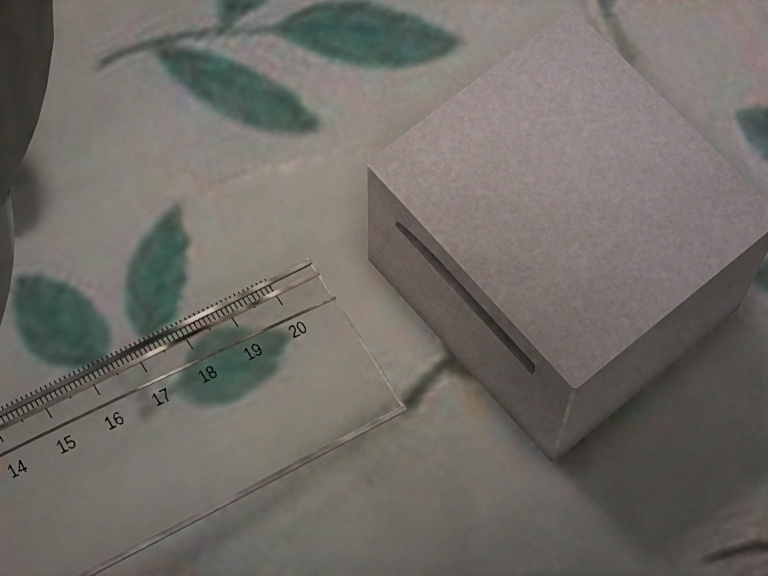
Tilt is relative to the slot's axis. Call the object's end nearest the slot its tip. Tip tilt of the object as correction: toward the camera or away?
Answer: As correction, the tip should be tilted 5° toward the camera.
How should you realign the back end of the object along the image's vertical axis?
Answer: Tilt it down
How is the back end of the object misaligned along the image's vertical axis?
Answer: Tilted up
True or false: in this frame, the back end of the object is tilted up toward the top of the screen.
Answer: True
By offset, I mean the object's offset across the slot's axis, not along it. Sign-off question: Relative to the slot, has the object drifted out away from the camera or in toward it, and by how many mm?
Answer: Out away from the camera, 3 mm
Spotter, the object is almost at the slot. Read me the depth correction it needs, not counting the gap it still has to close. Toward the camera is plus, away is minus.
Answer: +3 mm
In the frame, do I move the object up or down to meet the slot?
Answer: down
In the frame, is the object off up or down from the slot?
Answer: up
